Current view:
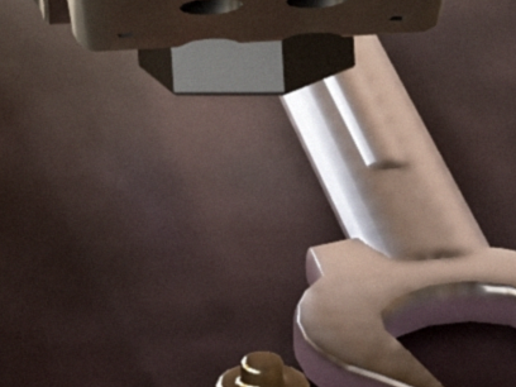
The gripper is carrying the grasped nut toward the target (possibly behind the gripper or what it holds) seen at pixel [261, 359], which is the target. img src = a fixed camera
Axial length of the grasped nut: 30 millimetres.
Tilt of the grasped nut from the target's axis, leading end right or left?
Right

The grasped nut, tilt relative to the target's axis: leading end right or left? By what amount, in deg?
Right, 2 degrees

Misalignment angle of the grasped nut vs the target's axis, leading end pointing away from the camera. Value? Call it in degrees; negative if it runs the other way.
-7

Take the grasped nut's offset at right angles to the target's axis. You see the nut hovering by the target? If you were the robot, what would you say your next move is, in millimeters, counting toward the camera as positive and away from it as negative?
+2 mm

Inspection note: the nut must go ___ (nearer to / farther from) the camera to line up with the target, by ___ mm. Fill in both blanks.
Nearer to, 2 mm

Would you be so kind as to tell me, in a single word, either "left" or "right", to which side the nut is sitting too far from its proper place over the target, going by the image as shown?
left

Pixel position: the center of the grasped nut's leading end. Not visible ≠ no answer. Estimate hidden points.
(246, 68)

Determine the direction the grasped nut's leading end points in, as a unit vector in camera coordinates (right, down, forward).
[0.07, 0.96, 0.28]

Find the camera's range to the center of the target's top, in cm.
57.0 cm

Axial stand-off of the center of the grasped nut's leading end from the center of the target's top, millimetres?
36 mm

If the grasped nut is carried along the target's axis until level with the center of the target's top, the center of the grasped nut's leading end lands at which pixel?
(251, 350)
